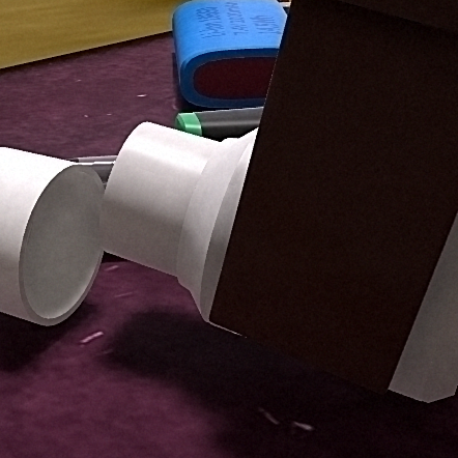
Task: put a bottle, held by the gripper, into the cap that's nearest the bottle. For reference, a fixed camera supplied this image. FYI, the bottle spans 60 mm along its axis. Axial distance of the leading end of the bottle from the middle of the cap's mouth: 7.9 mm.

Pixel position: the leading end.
(129, 187)
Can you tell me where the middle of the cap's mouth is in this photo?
(65, 245)
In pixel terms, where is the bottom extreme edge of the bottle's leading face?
(108, 252)
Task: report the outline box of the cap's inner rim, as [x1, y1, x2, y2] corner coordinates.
[23, 171, 104, 318]
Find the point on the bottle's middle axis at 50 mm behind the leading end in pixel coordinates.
(419, 279)
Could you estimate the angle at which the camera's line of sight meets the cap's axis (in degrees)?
61°
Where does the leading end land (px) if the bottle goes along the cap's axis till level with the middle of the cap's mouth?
(91, 179)
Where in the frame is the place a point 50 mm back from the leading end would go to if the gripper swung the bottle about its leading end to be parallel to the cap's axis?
(418, 253)
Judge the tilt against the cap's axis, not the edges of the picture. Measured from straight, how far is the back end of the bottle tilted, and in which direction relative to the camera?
9°, away from the camera
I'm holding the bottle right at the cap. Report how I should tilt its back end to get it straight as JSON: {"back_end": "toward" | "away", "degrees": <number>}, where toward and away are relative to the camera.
{"back_end": "toward", "degrees": 9}
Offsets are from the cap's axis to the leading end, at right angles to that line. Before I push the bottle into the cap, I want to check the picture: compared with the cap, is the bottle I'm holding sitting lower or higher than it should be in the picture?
higher
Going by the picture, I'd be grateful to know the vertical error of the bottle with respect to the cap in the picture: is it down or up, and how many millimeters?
Up, 13 mm
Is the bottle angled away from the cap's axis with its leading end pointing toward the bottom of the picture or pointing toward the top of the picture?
up
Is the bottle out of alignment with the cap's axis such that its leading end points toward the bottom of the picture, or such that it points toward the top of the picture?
up
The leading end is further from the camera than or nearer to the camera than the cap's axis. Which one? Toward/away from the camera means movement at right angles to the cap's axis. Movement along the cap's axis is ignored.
further
